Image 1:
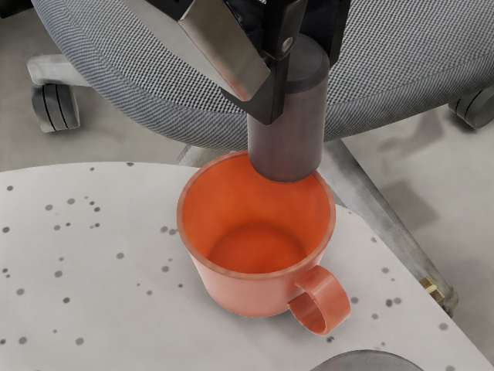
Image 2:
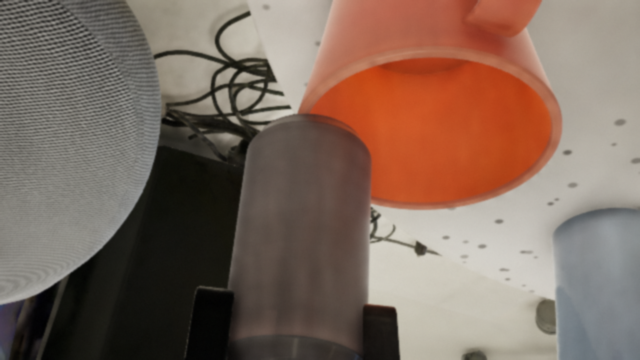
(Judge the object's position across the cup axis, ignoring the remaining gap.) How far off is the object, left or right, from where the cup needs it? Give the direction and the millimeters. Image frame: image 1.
11.0 mm right

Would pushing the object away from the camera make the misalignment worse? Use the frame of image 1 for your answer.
Yes
